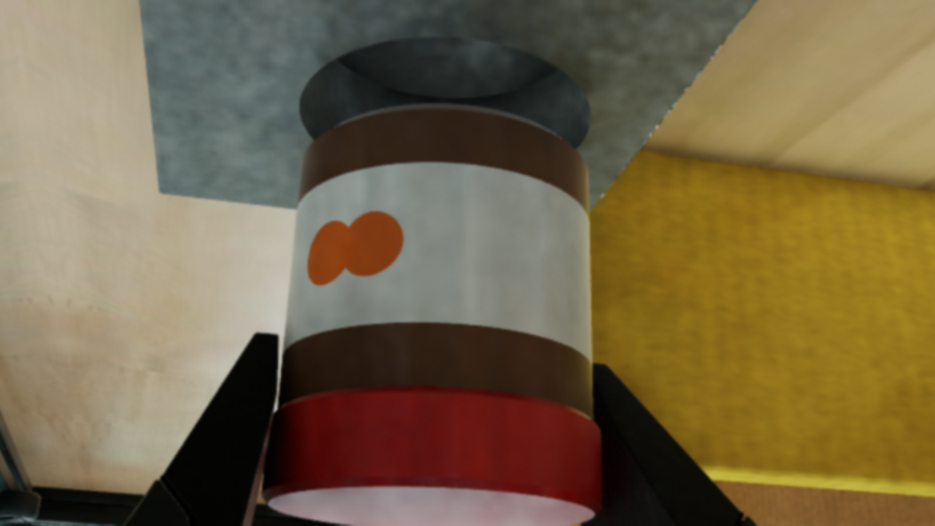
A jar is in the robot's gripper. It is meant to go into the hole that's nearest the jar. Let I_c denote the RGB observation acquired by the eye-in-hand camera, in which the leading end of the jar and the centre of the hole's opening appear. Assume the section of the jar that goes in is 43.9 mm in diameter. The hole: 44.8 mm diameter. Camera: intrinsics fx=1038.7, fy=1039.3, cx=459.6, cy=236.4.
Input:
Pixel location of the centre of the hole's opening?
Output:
(445, 121)

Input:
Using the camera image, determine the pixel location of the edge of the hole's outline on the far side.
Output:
(442, 186)

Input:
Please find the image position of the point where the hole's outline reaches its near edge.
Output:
(448, 37)

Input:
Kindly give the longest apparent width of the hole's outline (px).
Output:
292 px

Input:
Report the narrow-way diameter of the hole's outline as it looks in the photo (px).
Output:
149 px

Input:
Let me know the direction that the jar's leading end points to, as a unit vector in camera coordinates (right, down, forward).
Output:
[0.03, -0.93, 0.38]

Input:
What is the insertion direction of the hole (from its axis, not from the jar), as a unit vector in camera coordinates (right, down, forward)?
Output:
[0.03, -0.91, 0.41]

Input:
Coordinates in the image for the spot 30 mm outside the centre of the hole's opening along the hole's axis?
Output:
(437, 303)

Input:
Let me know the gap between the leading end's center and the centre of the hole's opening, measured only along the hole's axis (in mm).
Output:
6.5 mm

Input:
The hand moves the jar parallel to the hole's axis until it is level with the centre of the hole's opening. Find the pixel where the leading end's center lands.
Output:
(446, 130)

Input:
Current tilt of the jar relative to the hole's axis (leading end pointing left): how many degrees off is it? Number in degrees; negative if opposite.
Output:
0

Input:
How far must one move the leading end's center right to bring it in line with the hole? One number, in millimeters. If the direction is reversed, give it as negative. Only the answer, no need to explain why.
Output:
-0.3

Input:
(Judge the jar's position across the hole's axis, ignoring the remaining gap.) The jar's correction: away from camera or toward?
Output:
Toward the camera.

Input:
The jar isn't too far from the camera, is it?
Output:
Yes, it is.

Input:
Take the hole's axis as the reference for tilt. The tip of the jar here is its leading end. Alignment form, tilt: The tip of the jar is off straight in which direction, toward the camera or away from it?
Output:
The tip is off straight by 2° toward the camera.

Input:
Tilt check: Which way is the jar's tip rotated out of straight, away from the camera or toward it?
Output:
The tip is rotated 2° toward the camera.
